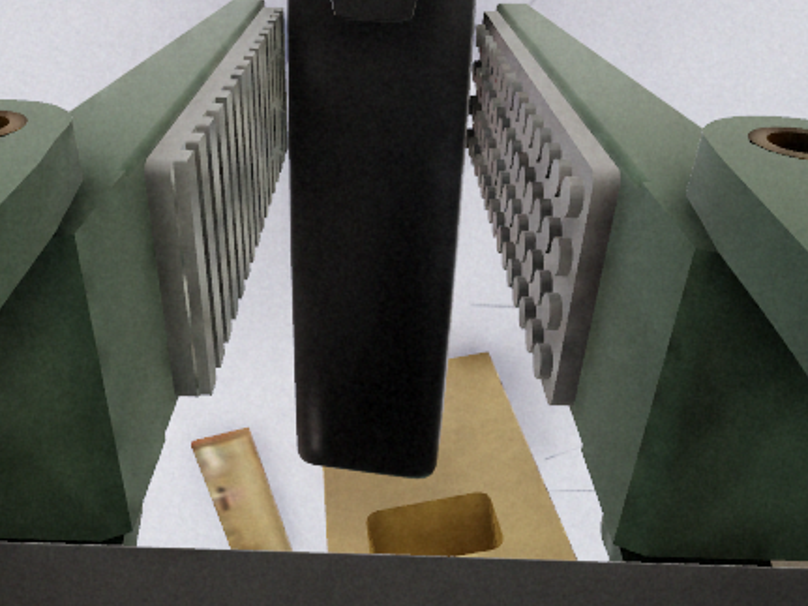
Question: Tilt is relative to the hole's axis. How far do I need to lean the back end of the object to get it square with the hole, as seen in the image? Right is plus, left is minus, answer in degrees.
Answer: -11°
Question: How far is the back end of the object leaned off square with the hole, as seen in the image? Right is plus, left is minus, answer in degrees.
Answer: 11°
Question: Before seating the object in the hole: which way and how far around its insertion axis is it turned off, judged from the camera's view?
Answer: clockwise 15°
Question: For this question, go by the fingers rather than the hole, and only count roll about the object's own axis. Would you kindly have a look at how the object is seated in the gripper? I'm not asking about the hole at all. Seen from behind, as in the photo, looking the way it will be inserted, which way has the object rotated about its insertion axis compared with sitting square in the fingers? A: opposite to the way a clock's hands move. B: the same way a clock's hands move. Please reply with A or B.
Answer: B
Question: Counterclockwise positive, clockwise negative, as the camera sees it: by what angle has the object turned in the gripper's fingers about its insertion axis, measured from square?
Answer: -9°
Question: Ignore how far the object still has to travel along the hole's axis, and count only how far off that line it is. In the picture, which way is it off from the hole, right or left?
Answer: left
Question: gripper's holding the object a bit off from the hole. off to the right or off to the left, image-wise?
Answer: to the left
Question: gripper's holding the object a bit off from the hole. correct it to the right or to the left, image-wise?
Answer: to the right
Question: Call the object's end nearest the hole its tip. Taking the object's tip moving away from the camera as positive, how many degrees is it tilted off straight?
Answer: 2°
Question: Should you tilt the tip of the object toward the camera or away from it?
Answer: toward
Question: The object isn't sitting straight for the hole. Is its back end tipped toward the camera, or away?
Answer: Toward
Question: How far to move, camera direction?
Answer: 1.6 mm toward the camera.
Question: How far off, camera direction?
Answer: 1.6 mm too far from the camera.
